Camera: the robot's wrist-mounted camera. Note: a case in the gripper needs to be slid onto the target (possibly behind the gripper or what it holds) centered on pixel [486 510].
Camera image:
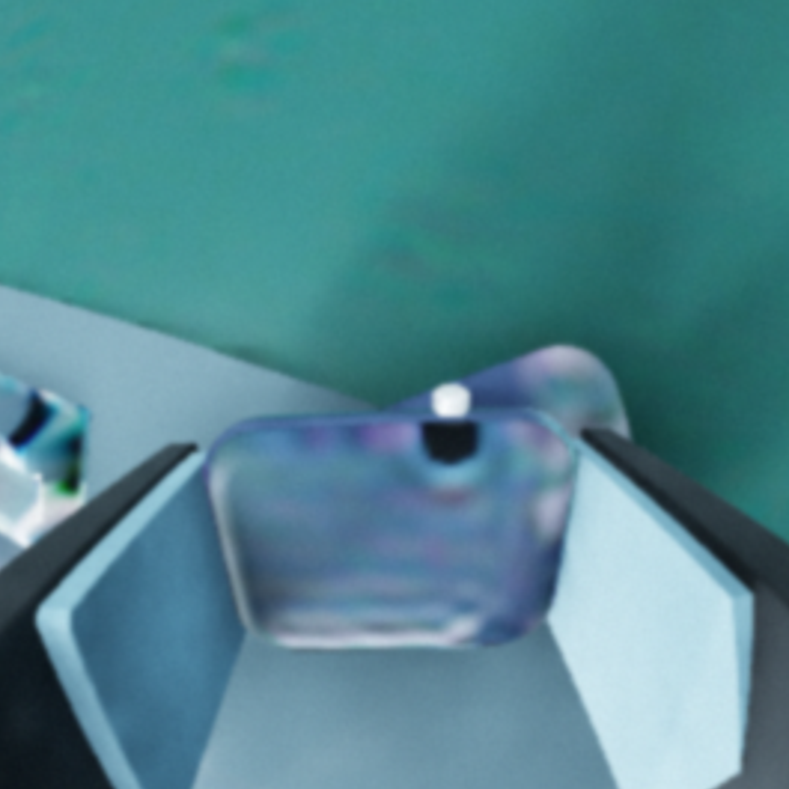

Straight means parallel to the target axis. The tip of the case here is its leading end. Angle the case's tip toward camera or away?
away
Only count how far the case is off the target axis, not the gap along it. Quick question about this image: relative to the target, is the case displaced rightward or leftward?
It's displaced leftward.
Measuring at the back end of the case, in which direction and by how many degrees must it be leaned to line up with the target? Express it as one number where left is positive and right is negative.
+10°
